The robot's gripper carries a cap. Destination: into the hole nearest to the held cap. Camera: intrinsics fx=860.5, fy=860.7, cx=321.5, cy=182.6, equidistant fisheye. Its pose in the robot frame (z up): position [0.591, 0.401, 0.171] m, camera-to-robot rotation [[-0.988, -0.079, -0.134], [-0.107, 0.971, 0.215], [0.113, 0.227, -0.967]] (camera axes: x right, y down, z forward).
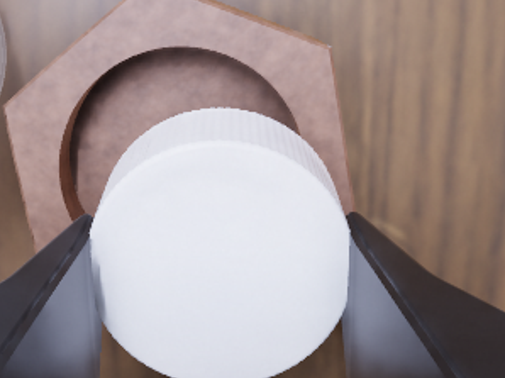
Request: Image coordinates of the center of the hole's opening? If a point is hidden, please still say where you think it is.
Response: (181, 171)
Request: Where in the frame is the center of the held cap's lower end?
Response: (220, 224)
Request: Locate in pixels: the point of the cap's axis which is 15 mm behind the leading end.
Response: (220, 263)
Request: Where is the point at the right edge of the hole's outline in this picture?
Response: (305, 168)
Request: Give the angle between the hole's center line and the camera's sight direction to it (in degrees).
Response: 12.6°
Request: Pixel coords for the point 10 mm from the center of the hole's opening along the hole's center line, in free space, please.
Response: (178, 184)
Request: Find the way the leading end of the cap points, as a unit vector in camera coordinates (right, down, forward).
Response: [-0.11, -0.32, 0.94]
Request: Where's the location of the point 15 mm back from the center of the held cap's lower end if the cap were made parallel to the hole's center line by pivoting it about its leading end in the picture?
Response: (220, 253)
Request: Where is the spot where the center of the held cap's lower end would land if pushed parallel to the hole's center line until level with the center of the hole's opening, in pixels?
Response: (220, 198)
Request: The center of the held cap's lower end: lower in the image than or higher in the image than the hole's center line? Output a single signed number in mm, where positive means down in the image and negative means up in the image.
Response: +5.0
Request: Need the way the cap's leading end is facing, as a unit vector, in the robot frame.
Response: [0.01, -0.10, -1.00]
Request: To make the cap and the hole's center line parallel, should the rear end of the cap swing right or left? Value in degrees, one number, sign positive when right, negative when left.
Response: +0.3
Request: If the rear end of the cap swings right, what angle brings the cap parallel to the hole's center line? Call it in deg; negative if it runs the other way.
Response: +0.3
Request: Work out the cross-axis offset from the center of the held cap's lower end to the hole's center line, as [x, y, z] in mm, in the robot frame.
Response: [7.1, -4.2, 0.0]
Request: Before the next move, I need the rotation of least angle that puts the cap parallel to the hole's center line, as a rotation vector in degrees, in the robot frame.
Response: [6, 0, 0]
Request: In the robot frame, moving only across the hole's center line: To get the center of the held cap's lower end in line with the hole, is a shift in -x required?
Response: no
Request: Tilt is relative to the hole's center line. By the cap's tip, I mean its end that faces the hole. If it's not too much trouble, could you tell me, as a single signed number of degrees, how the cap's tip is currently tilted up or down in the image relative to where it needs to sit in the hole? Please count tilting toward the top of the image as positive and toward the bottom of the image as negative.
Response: +5.7°
